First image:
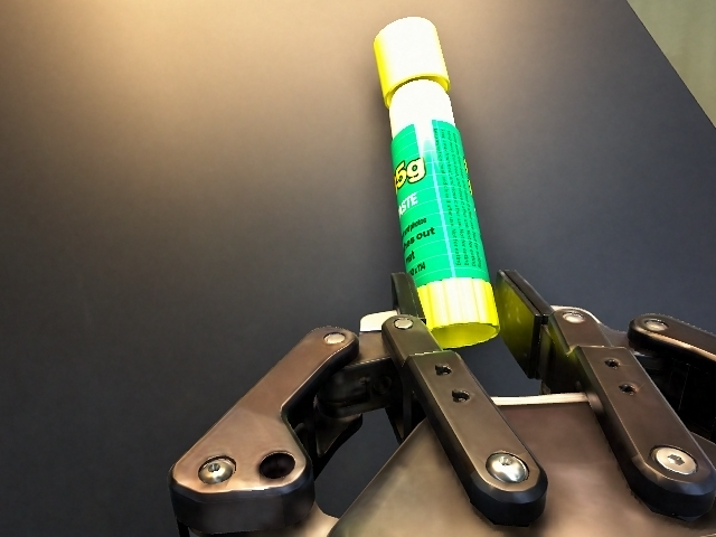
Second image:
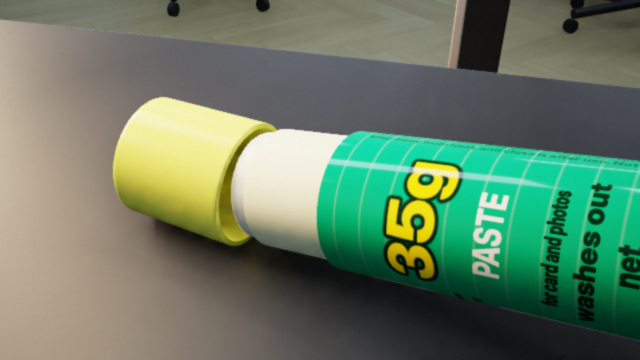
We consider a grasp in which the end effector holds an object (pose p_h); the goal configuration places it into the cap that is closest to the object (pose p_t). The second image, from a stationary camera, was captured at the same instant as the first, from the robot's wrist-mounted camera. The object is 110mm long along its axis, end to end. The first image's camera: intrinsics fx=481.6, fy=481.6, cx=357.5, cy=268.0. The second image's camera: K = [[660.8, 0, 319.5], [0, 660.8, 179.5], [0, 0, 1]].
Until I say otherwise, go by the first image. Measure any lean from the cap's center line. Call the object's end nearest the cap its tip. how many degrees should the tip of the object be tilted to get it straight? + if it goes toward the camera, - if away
+12°
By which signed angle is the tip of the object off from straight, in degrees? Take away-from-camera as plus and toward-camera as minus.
+12°
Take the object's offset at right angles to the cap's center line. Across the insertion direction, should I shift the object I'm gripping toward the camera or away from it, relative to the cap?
I should shift it away from the camera.
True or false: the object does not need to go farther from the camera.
False
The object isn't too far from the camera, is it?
No, it isn't.
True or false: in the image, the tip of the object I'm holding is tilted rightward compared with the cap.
True
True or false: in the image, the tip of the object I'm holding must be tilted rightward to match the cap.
False
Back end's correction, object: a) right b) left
a
